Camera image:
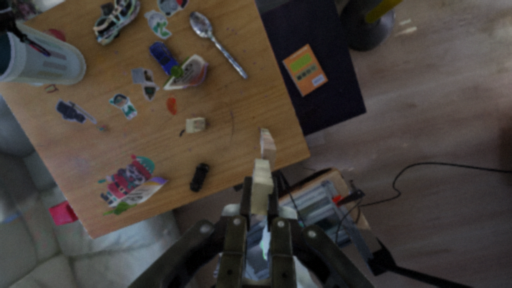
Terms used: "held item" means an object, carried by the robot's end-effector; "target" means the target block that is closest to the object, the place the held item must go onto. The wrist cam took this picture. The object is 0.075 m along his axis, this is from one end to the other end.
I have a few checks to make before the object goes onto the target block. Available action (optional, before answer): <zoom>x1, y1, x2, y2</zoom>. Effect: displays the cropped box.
<zoom>220, 120, 320, 220</zoom>
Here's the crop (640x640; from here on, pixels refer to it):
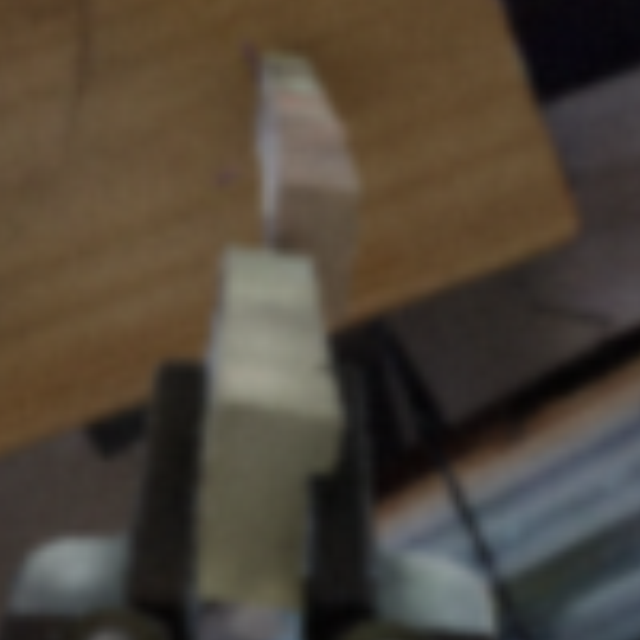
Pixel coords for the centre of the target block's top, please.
[312, 256]
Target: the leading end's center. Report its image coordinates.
[256, 318]
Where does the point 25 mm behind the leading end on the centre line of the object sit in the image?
[257, 366]
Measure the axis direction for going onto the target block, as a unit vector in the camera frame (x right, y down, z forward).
[0.03, -0.19, 0.98]
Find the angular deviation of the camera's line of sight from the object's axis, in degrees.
17
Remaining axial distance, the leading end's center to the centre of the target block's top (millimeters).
Hard to tell from this far: about 0 to 16 mm. A closer look would settle it.
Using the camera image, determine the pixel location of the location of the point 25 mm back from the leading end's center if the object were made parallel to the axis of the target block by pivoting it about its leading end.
[255, 369]
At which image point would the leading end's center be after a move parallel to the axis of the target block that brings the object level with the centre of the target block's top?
[256, 312]
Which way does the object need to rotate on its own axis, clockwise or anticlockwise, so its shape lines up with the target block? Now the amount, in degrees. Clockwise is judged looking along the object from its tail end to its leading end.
3 degrees anticlockwise
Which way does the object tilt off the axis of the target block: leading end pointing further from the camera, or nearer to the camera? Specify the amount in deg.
1 degree further
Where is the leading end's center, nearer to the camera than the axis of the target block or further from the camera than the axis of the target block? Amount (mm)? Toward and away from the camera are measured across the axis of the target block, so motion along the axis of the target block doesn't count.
10 mm further
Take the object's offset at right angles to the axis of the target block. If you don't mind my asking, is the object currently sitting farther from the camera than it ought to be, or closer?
farther
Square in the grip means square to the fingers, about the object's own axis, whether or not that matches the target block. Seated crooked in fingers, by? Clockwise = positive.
+7°
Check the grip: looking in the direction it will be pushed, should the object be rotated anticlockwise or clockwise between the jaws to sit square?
It should be rotated anticlockwise between the jaws.
